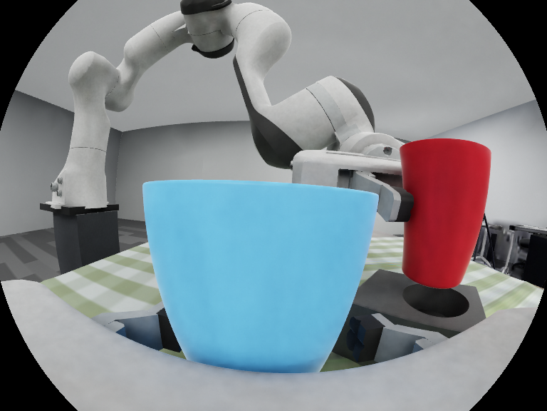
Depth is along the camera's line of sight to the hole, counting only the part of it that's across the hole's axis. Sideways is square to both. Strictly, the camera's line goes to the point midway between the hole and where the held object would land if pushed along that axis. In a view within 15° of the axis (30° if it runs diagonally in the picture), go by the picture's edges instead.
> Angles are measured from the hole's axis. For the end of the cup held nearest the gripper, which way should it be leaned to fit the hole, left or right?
left
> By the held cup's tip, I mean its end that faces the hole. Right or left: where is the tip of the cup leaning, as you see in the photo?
left
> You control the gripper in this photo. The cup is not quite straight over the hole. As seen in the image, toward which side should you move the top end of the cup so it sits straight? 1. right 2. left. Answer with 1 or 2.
2
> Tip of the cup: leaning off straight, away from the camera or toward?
Away
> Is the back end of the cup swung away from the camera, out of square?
No
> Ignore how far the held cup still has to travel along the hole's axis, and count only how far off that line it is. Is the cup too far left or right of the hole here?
left
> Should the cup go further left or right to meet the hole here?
right
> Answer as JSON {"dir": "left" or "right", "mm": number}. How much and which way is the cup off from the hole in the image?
{"dir": "left", "mm": 8}
